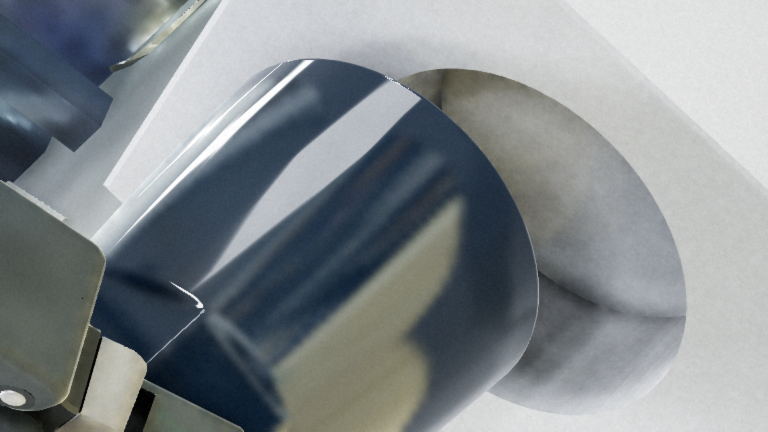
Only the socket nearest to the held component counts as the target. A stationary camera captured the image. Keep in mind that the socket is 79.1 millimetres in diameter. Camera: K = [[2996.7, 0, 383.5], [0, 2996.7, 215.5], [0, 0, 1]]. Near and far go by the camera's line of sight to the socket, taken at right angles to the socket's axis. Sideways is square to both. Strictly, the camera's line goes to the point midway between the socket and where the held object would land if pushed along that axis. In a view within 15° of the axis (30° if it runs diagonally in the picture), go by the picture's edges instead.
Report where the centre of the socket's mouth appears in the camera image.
(508, 246)
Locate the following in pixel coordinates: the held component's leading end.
(373, 229)
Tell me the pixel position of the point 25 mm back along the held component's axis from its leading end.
(300, 295)
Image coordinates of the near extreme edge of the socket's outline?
(615, 148)
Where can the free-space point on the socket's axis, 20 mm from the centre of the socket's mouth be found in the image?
(454, 299)
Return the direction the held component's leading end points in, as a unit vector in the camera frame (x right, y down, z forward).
[0.55, -0.50, 0.67]
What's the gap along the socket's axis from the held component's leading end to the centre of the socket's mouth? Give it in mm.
12 mm
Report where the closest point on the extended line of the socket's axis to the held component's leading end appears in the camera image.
(476, 277)
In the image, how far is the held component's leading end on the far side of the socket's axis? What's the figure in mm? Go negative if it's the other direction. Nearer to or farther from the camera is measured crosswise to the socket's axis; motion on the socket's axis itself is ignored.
12
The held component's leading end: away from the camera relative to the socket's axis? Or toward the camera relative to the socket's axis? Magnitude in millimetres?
12 mm away
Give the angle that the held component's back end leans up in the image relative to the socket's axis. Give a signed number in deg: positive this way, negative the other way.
1
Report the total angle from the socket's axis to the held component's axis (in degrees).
1
